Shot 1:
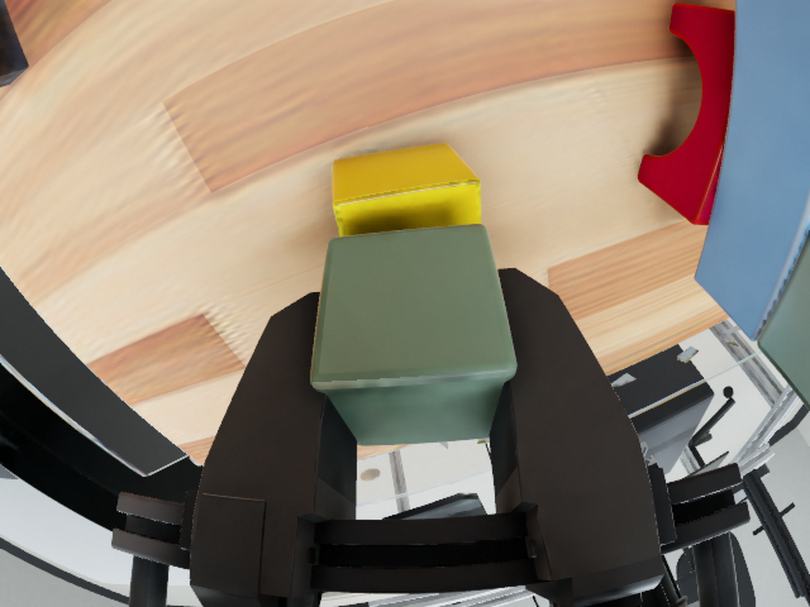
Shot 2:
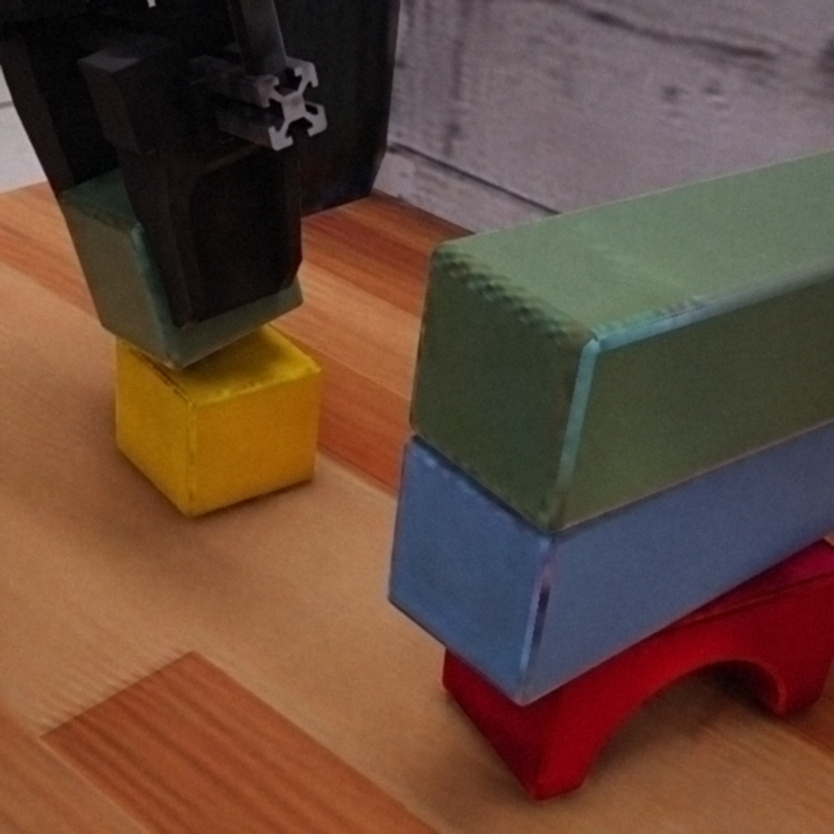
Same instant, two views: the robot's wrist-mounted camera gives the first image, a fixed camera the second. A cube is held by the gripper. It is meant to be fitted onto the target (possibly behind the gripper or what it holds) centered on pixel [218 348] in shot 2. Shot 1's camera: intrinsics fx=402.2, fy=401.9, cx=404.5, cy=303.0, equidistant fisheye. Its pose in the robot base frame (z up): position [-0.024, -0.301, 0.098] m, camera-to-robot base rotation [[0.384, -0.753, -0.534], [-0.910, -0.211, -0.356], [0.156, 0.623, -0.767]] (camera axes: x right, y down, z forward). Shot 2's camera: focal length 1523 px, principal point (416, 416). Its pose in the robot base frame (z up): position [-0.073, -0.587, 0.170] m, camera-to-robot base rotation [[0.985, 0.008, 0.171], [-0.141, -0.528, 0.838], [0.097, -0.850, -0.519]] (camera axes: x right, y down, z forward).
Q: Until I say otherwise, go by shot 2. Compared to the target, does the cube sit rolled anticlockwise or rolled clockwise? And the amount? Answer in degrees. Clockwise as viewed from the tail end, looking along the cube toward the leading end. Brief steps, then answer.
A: Across its leading end, its midline runs from (136, 352) to (267, 286)
Matched to the target, that would run from (135, 351) to (268, 286)
So it's rolled about 2° anticlockwise
Final answer: 2° anticlockwise
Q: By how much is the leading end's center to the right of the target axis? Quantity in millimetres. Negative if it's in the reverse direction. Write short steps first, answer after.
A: Leading end at (203, 318), target at (218, 348)
Gap along the axis ≈ 6.3 mm
Pushed straight on, it lands at (202, 347)
Its miss has a component of 16.3 px to the left
Scale that way ≈ 5.29 px/mm
Offset = 16.3 / 5.29 = 3.1 mm
Final answer: -3.1
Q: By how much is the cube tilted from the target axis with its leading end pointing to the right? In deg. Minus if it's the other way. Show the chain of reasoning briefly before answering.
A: Leading end at (203, 318)
10 mm back along its center line: (189, 271)
If it were straight, that would be at (204, 270)
The difference has a component of 15.0 px to the left
At about 5.46 px/mm, that's 15.0 / 5.46 = 2.7 mm
Its tail end leans asin(2.7 / 10) = 16° that way, so its leading end points to the right
Final answer: 16
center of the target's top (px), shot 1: (415, 251)
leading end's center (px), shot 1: (414, 280)
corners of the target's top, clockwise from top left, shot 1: (330, 201), (483, 177), (483, 293), (357, 316)
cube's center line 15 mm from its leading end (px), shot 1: (416, 344)
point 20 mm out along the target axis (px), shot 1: (436, 312)
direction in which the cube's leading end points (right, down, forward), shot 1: [-0.02, -0.80, 0.60]
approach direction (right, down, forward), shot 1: [-0.16, -0.62, 0.77]
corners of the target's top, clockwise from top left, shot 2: (112, 331), (243, 299), (326, 365), (190, 403)
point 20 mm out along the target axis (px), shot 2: (222, 253)
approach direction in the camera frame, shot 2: [-0.10, 0.85, 0.52]
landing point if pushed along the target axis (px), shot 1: (408, 263)
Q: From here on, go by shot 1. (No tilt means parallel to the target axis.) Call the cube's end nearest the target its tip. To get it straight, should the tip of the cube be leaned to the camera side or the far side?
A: Lean it 12° to the far side.
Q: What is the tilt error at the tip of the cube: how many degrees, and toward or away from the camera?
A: 12° toward the camera
